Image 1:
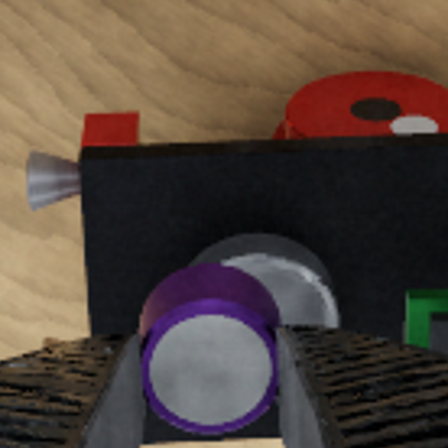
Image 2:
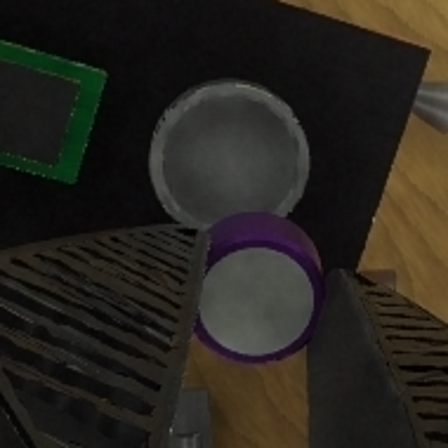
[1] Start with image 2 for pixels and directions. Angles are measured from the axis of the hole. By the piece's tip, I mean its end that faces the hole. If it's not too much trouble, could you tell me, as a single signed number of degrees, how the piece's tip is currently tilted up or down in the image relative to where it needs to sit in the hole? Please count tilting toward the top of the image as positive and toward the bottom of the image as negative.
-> +5°
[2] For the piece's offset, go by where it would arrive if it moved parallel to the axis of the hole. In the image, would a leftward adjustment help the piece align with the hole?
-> Yes
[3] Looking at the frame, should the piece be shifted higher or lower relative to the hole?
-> Higher
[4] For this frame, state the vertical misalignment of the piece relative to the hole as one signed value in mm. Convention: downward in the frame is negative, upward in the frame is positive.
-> -12.3 mm
